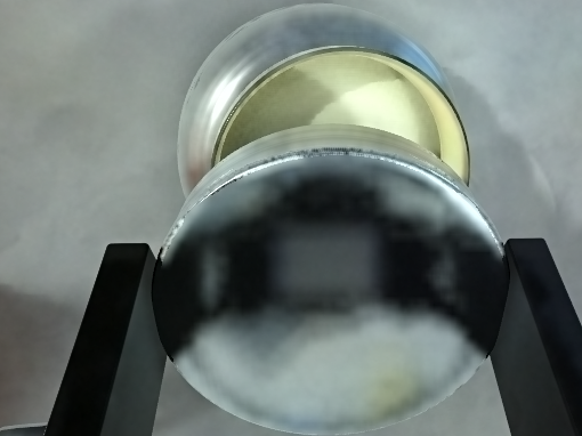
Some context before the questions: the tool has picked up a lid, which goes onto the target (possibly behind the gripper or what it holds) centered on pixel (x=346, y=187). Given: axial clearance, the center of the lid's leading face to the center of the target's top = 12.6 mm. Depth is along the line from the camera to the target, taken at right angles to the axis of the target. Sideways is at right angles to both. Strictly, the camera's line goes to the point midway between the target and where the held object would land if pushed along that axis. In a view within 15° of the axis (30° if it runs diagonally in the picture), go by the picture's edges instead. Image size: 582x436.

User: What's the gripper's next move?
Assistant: Swing the lid's back end 10 degrees right and 2 degrees to the near side, pivoting on its leading end. Shift the lid 11 mm right and 11 mm to the near side. Then push it straight on.
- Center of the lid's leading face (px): (331, 275)
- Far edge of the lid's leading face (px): (388, 377)
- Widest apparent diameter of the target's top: 268 px
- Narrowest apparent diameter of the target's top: 250 px
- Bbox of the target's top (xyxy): [208, 46, 468, 303]
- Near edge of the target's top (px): (285, 60)
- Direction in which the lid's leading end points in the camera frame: [-0.04, -0.43, 0.90]
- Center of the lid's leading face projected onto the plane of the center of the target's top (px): (321, 248)
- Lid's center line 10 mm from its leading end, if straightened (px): (341, 302)
